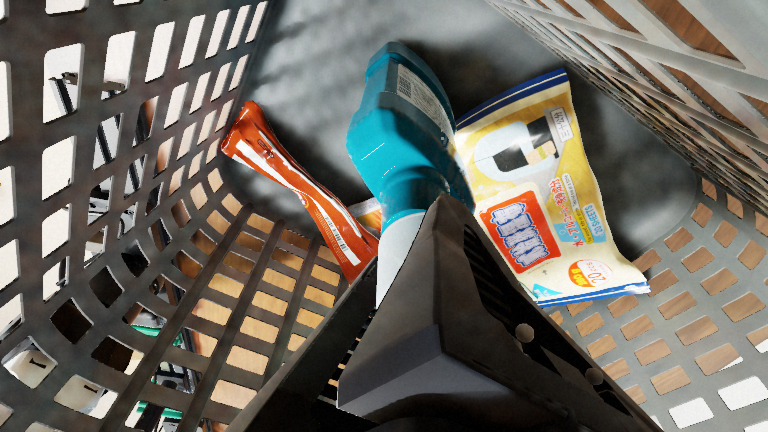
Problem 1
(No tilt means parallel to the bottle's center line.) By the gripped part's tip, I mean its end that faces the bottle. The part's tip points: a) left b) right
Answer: a

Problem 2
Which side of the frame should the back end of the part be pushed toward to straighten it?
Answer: Left

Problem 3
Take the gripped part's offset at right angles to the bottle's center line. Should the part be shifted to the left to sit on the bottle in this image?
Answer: Yes

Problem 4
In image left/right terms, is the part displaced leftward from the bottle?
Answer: No

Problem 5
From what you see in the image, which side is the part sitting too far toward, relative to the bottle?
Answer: The right

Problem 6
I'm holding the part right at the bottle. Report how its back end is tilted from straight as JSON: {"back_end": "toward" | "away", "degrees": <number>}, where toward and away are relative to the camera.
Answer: {"back_end": "away", "degrees": 3.5}

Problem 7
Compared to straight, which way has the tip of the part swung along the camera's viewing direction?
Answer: Toward the camera

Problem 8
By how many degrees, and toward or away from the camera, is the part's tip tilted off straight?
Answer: 3.5 degrees, toward the camera.
